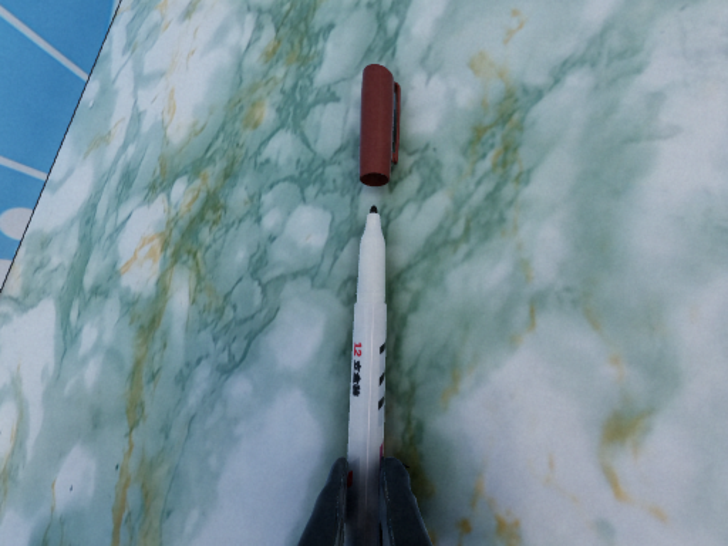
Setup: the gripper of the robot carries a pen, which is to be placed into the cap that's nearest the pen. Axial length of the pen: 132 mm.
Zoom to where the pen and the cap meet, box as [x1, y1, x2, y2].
[280, 140, 460, 320]
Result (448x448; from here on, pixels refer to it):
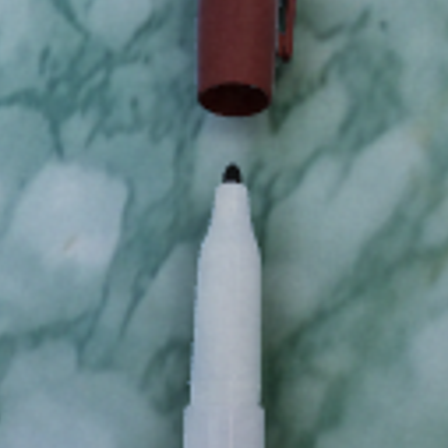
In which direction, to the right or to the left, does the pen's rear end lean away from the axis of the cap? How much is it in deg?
0°
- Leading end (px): (232, 164)
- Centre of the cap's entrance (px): (234, 100)
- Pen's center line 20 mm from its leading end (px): (227, 309)
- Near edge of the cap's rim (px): (235, 84)
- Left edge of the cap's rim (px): (200, 100)
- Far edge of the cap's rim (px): (233, 116)
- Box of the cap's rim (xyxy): [201, 84, 267, 116]
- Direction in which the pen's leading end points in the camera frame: [0.04, -0.98, 0.18]
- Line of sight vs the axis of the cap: 63°
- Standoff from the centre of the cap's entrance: 10.2 mm
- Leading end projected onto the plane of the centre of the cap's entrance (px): (235, 93)
